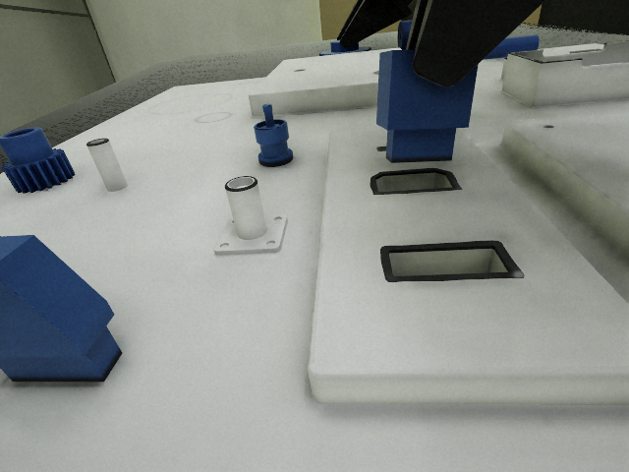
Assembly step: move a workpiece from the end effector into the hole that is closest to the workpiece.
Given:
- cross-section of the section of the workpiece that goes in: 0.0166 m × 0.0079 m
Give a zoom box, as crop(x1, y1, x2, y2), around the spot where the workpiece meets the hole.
crop(350, 60, 510, 220)
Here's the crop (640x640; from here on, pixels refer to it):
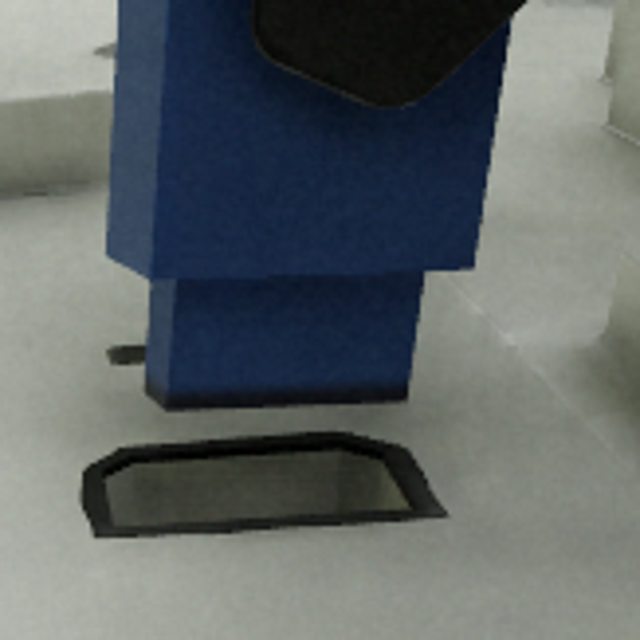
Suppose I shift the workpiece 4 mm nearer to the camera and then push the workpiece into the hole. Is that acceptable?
No. Tilt the workpiece's upper end 3° to the left and 9° nearer to the camera, pivoting on its bottom. Turn it 9° clockwise, as seen from its upper end. Then make that move, and push it straight in.
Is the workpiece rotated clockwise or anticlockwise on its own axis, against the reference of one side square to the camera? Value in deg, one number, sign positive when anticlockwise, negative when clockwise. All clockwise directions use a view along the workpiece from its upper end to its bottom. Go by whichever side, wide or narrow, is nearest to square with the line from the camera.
20
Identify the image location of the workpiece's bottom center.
(267,393)
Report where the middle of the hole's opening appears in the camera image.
(249,480)
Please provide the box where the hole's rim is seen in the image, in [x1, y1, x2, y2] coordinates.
[98, 437, 419, 528]
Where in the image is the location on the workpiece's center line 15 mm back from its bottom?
(290,164)
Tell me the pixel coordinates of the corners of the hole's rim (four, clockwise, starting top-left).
(98,456), (375,437), (419,508), (112,528)
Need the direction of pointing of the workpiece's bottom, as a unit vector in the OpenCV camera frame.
[0.02, 0.91, 0.42]
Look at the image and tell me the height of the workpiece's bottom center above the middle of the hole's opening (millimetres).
5 mm
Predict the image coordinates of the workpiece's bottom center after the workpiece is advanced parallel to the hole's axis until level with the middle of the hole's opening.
(264,460)
